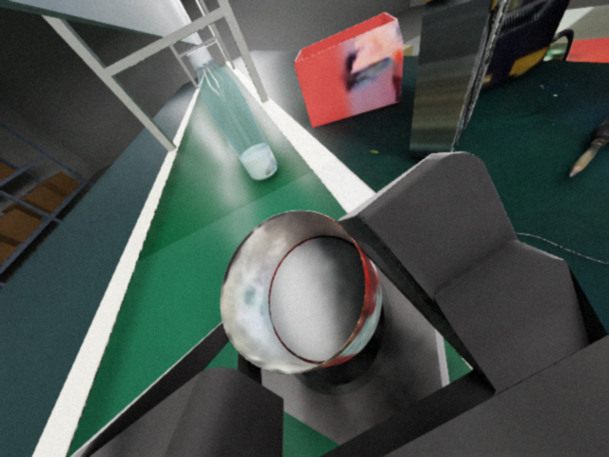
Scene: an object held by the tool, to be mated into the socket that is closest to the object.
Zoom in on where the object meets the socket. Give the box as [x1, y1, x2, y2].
[190, 210, 430, 450]
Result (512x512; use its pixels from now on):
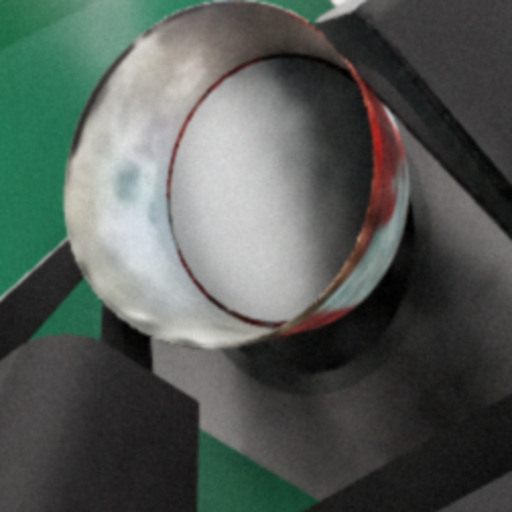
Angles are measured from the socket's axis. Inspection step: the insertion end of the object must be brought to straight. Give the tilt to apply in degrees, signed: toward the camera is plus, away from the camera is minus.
7°
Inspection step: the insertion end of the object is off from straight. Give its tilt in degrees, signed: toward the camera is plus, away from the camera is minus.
-7°
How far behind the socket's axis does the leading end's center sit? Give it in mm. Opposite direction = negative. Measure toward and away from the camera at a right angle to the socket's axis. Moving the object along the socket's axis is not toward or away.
-1.1
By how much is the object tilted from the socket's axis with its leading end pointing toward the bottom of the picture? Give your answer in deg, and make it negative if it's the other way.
-1
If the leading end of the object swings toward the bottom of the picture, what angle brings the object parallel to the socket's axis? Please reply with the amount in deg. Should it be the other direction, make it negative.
1
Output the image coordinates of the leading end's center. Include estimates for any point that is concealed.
[270, 171]
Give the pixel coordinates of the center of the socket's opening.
[285, 213]
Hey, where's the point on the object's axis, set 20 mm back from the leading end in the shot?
[237, 158]
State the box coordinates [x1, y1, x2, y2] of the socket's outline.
[194, 97, 414, 373]
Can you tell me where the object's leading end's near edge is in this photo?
[407, 216]
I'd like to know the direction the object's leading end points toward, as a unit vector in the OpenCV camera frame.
[0.52, 0.43, 0.74]
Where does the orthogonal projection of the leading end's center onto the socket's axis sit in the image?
[257, 205]
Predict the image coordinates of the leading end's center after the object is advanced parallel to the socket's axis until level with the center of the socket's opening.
[296, 182]
